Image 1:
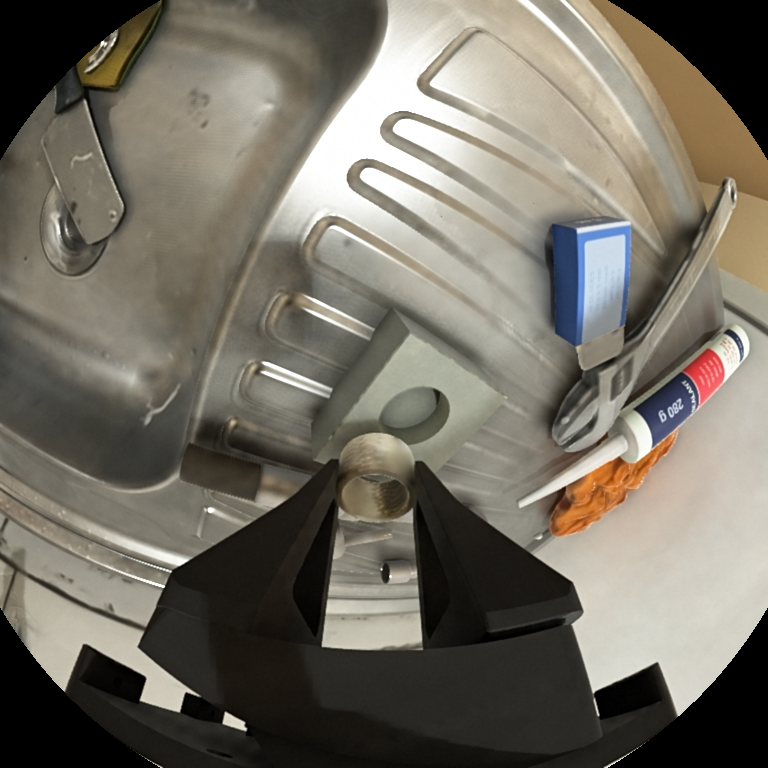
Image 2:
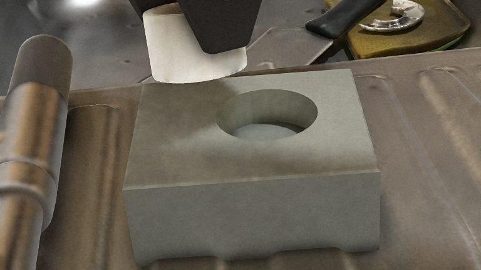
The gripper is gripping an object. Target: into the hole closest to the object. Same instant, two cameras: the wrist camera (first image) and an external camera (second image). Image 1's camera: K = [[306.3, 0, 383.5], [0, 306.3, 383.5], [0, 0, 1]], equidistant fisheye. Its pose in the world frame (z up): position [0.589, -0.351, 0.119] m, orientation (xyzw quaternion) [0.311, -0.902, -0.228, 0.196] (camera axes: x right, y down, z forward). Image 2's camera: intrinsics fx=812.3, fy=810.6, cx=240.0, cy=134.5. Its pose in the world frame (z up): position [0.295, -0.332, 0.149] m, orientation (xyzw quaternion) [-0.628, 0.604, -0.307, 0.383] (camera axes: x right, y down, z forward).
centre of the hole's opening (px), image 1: (415, 417)
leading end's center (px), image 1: (377, 461)
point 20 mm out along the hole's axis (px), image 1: (430, 450)
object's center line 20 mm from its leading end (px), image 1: (375, 498)
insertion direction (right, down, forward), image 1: [-0.21, -0.53, 0.82]
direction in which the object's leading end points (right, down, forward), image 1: [0.01, -0.46, 0.89]
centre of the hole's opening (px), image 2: (266, 113)
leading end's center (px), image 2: (200, 71)
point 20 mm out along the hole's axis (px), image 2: (262, 54)
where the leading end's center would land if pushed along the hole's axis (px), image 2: (204, 103)
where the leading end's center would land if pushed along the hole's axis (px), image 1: (371, 442)

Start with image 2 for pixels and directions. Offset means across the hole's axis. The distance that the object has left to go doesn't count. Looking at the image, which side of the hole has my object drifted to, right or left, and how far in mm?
Left, 19.0 mm

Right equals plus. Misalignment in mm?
-19.0 mm

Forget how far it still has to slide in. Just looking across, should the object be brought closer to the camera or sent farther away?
closer

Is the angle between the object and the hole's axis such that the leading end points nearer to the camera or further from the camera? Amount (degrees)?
nearer, 14°

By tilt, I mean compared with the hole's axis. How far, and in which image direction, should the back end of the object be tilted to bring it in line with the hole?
2° to the right

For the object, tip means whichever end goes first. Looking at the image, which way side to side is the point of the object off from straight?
Right

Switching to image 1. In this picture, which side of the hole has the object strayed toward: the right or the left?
It has strayed toward the left.

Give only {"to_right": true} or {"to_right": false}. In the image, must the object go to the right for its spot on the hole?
{"to_right": true}
